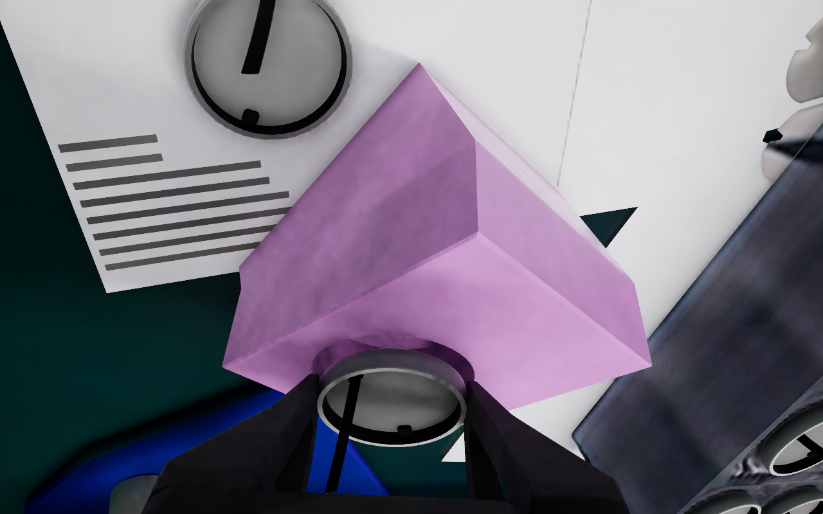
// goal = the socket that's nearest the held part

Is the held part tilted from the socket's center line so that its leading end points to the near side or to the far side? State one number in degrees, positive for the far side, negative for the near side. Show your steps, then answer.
If it were straight, the held part would be seen about 65° from end-on
It's seen about 57° from end-on
Its back end leans 65 - 57 = 8° to the near side, so its leading end points to the far side
So: 8
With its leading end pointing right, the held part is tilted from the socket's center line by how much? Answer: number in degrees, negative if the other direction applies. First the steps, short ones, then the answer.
Leading end at [392, 386]
30 mm back along its center line: [388, 474]
If it were straight, that would be at [387, 479]
The difference has a component of 1.4 px right
At about 3.4 px/mm, that's 1.4 / 3.4 = 0.4 mm
Its back end leans asin(0.4 / 30) = 1° that way, so its leading end points left
So: -1
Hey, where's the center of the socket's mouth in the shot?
[392, 375]
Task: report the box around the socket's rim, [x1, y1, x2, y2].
[311, 334, 474, 409]
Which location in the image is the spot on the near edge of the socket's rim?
[395, 334]
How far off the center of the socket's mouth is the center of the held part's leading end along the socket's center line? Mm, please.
3.7 mm
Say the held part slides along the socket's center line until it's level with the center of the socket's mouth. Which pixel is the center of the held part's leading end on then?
[393, 376]
